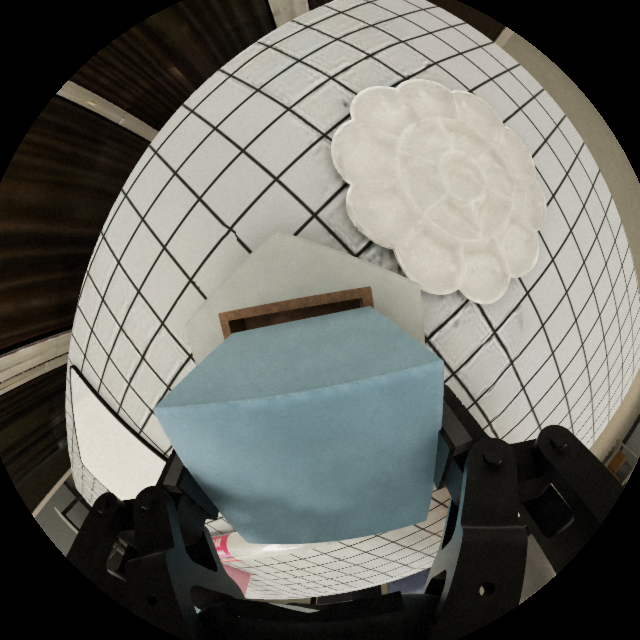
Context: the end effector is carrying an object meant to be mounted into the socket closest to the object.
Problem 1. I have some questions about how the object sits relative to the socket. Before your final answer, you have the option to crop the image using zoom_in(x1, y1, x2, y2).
zoom_in(120, 180, 460, 520)
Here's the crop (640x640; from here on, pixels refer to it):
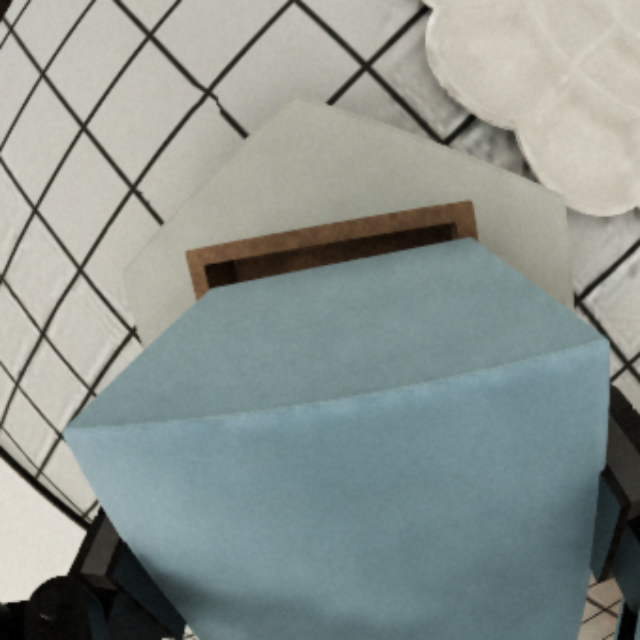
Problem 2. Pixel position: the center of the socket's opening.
(347, 366)
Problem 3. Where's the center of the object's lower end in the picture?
(365, 382)
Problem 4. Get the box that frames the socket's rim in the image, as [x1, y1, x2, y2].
[202, 221, 484, 471]
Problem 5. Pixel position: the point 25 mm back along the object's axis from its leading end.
(366, 431)
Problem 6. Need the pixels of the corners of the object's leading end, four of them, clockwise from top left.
(210, 287), (472, 235), (497, 453), (280, 490)
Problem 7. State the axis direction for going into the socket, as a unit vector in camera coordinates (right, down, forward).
[0.07, -0.21, 0.98]
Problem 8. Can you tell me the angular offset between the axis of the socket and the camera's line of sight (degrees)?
26 degrees
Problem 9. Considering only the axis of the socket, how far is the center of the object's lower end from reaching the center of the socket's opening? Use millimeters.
5.7 mm
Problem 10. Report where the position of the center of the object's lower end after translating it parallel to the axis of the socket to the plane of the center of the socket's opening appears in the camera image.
(367, 373)
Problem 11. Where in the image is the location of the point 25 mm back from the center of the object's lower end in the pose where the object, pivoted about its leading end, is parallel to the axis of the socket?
(355, 430)
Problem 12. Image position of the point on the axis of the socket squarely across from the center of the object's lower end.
(344, 375)
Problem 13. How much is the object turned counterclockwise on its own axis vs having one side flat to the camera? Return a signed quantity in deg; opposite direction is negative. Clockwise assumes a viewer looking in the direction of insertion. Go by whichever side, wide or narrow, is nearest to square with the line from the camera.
10
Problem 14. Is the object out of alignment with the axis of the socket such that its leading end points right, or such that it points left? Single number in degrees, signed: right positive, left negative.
-6
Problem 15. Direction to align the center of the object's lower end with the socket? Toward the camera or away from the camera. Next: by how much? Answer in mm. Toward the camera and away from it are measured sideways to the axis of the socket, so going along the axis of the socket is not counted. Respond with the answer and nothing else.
Toward, 0.7 mm
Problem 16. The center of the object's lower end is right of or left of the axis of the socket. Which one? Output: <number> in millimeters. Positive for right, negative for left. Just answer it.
6.1
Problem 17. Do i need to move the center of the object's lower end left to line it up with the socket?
Yes
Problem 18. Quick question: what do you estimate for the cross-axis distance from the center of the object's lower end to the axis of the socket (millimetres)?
6.1 mm
